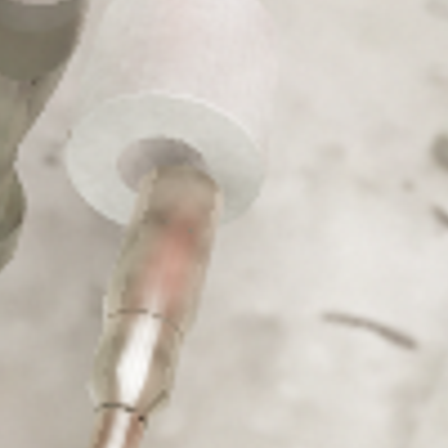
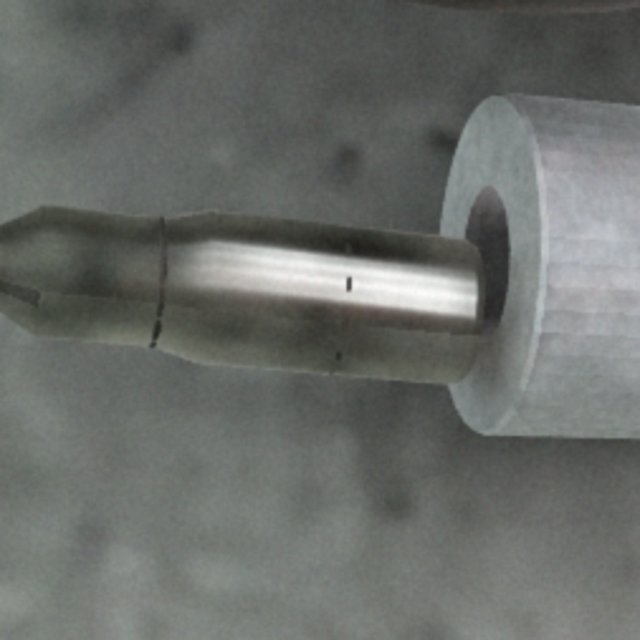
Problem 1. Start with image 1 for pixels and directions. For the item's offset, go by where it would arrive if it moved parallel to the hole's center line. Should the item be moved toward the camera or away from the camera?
toward the camera
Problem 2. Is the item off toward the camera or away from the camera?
away from the camera
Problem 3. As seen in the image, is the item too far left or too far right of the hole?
Too far right
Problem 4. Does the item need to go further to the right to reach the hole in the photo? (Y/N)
N
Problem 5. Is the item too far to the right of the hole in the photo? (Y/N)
Y
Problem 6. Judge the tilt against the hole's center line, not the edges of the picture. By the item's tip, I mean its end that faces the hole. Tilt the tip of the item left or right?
Left
